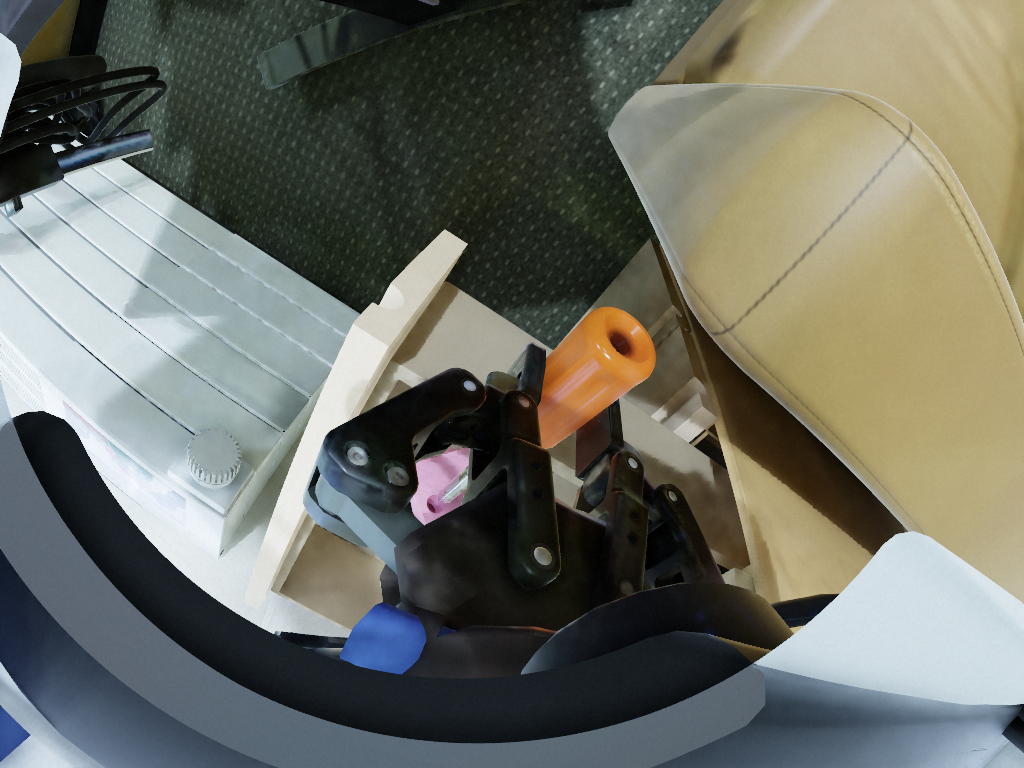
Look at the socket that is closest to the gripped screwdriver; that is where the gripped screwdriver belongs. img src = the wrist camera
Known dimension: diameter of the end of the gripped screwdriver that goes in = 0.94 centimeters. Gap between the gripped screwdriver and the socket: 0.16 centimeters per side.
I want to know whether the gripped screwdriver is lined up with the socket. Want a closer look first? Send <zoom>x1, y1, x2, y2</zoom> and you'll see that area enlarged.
<zoom>380, 440, 480, 540</zoom>
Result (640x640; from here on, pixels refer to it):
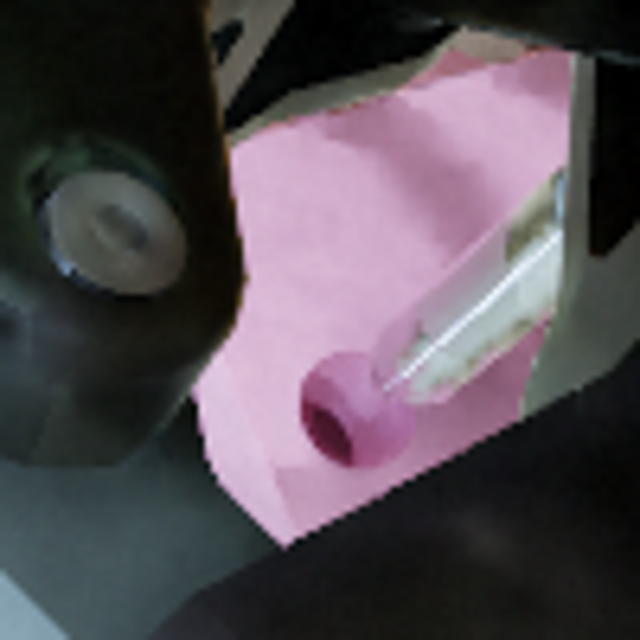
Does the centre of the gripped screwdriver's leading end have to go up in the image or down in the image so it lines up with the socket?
down
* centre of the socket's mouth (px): [357, 410]
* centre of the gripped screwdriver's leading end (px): [379, 391]
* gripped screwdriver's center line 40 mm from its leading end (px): [524, 269]
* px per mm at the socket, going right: 9.4
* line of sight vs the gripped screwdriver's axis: 26 degrees
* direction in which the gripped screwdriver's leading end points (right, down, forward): [-0.45, 0.48, 0.75]
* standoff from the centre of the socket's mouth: 1 mm
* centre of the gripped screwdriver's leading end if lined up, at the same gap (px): [359, 409]
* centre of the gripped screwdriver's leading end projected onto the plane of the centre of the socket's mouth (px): [377, 393]
